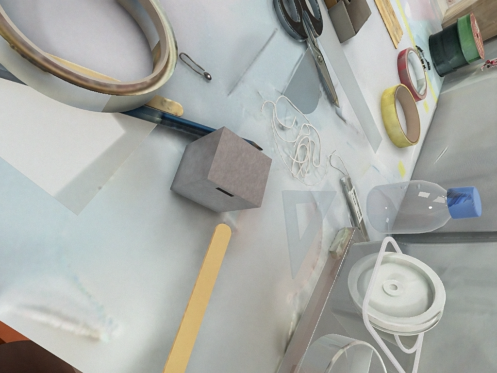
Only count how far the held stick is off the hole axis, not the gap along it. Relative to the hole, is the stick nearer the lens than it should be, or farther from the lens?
Farther

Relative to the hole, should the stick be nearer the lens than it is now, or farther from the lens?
Nearer

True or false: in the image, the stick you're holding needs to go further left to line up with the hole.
True

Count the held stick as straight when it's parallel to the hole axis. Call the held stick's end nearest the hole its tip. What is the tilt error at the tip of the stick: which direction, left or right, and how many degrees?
Right, 4°
